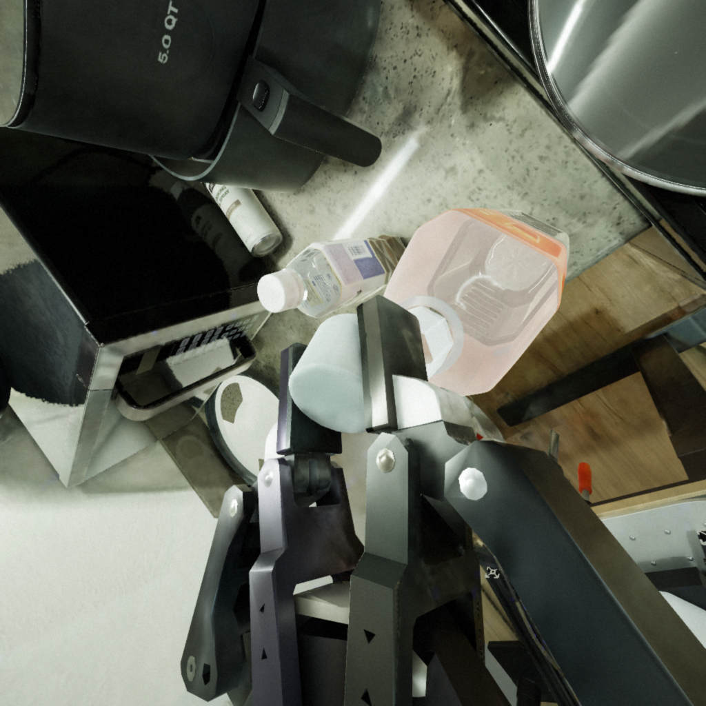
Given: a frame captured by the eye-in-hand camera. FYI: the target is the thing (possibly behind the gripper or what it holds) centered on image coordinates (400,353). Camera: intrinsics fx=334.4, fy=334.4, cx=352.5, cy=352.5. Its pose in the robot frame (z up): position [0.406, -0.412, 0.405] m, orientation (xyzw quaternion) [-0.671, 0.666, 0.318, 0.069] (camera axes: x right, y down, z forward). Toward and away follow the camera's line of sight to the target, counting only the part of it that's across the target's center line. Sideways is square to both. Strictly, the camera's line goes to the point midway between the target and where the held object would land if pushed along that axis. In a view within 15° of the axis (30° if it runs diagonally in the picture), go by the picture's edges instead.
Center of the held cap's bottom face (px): (358, 351)
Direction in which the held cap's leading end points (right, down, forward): [0.30, -0.65, 0.70]
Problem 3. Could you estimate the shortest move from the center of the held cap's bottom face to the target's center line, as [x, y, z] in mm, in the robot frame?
[-3.7, -10.4, 0.0]
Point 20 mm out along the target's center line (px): (374, 375)
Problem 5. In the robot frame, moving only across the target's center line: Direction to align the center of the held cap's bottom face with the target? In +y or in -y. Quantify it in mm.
10.4 mm -y
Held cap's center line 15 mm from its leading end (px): (344, 383)
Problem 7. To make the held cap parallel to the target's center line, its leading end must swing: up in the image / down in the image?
Down
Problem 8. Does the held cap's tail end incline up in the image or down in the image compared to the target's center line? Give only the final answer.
Down
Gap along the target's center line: 11.6 mm
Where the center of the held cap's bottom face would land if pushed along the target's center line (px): (374, 341)
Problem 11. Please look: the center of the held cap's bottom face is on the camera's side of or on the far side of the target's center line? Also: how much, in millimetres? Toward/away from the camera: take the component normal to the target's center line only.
6.0 mm to the far side
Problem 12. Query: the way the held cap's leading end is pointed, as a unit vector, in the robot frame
[0.35, 0.17, -0.92]
